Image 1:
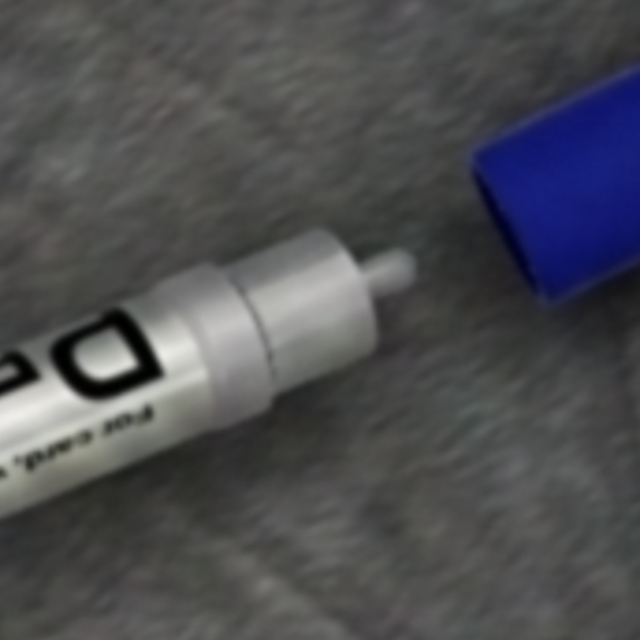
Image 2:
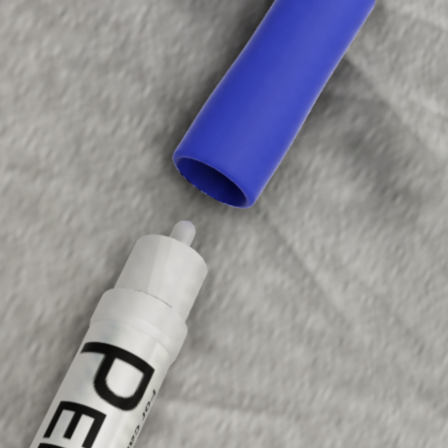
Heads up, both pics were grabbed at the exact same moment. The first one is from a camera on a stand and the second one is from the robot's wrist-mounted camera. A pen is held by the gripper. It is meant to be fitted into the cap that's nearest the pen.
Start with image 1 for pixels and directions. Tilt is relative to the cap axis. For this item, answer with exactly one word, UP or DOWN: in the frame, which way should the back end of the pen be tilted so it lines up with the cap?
DOWN

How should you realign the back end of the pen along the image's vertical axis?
Tilt it down

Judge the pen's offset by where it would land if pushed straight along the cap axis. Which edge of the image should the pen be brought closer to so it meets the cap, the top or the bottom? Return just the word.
bottom

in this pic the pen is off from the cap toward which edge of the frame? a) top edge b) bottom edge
a

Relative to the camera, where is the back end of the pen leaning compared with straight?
Toward the camera

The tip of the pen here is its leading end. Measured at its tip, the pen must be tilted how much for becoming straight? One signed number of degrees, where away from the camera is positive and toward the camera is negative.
-16°

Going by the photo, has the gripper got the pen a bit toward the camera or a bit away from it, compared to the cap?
A bit toward the camera, 2.5 mm.

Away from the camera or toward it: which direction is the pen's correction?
Away from the camera.
